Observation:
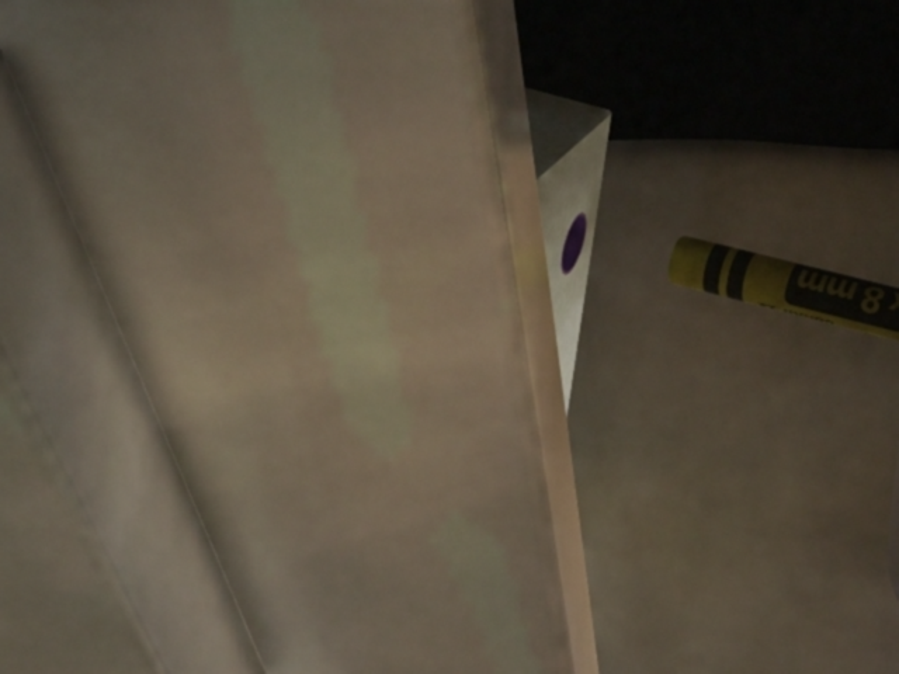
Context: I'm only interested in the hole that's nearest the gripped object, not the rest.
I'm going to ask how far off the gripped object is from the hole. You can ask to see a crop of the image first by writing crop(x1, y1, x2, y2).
crop(490, 60, 830, 400)
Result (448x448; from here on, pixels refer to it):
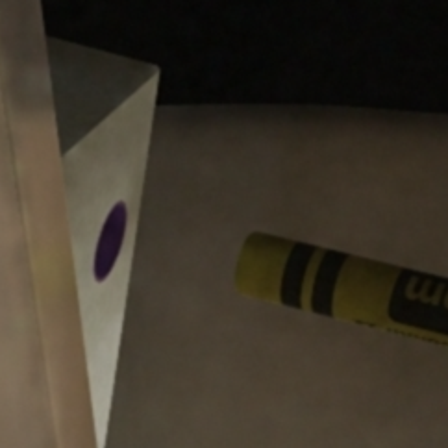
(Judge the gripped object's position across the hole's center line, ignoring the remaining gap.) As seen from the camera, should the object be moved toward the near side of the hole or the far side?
near
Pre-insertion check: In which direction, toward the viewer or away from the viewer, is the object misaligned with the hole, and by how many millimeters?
Away from the viewer, 1.8 mm
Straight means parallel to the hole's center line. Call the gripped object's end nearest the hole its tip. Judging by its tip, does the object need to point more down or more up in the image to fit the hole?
up
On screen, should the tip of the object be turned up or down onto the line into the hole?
up
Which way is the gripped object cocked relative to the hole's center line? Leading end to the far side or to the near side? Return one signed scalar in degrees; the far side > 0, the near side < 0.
+3
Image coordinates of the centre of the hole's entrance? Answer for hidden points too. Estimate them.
(110, 241)
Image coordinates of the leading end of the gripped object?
(245, 262)
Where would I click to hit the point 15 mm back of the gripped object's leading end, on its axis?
(361, 290)
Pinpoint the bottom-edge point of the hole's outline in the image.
(99, 279)
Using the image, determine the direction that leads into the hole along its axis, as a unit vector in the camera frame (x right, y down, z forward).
[-0.90, -0.28, 0.33]
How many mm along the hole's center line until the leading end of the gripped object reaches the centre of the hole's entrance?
16.9 mm
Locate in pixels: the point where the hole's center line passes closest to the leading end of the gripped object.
(237, 278)
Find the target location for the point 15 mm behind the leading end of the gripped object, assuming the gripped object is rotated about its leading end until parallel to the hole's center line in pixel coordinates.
(361, 295)
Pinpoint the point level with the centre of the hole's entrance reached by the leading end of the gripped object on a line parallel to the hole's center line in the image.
(119, 225)
